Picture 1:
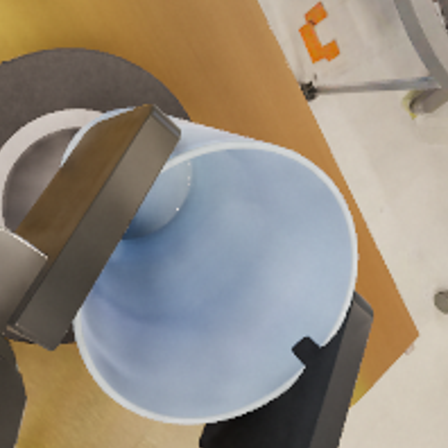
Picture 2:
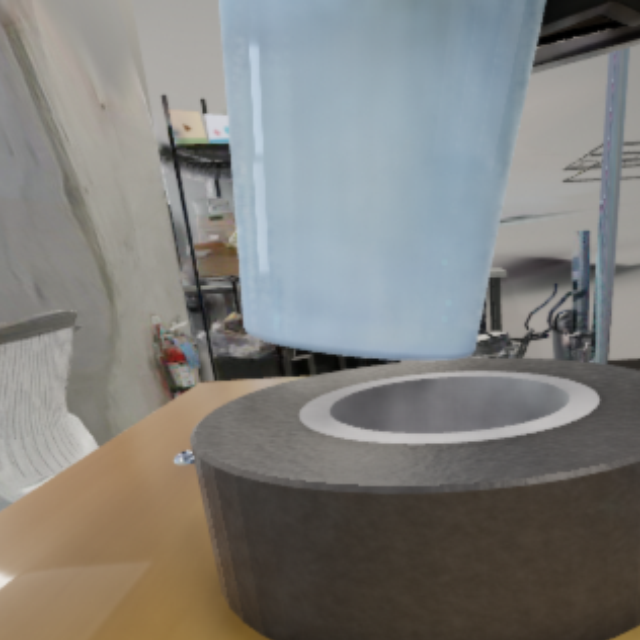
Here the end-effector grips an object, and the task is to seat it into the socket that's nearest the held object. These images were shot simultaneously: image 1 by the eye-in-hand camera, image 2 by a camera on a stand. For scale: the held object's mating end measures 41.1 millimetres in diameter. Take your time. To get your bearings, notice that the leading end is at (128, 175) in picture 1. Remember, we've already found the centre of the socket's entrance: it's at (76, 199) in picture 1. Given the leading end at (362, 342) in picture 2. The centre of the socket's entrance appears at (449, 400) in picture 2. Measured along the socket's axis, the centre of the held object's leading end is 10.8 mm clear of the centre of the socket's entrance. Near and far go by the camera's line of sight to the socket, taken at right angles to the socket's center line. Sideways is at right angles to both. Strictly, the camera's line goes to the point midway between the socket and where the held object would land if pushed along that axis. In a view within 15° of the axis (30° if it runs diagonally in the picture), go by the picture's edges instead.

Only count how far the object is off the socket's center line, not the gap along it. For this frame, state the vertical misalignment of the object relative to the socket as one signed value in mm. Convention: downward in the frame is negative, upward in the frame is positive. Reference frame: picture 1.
+13.0 mm

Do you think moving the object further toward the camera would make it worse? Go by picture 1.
No

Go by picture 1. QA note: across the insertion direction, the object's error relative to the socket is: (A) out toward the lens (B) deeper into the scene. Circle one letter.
B

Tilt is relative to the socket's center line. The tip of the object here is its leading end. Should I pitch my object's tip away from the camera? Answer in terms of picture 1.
No.

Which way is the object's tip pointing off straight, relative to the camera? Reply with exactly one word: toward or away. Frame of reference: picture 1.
away

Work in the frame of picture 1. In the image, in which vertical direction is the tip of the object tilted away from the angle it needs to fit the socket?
Up

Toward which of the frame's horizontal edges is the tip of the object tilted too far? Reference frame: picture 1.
Toward the top edge
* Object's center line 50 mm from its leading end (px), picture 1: (192, 249)
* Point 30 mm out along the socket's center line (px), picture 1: (110, 225)
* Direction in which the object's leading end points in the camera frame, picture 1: [-0.29, -0.22, 0.93]
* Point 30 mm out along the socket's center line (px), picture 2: (439, 216)
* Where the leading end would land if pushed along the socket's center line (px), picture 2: (369, 405)
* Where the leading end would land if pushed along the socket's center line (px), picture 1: (114, 169)
